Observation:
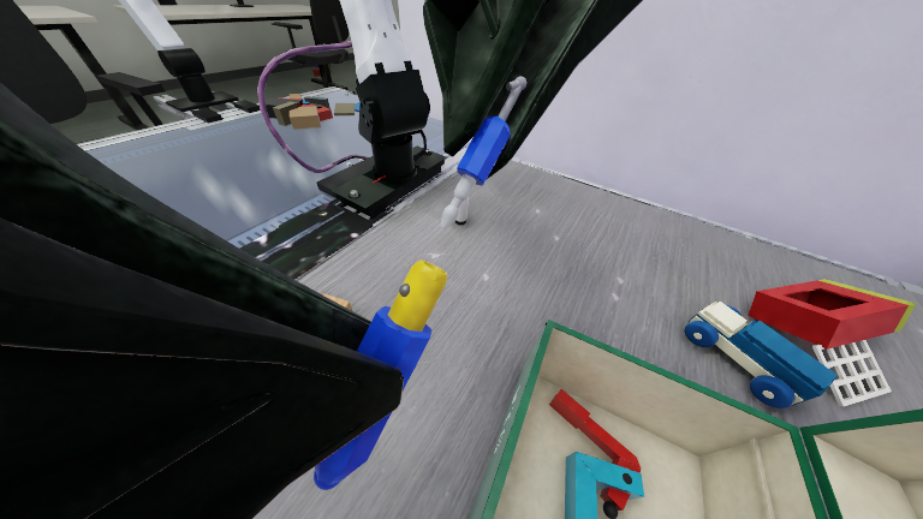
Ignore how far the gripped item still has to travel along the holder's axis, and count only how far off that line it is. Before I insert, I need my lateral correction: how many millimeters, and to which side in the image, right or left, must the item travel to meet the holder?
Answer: 2.7 mm, right
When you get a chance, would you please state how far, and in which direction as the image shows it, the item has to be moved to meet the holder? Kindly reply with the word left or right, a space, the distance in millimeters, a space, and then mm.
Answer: right 2.7 mm
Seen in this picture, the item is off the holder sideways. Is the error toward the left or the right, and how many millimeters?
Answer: Toward the left, 2.7 mm
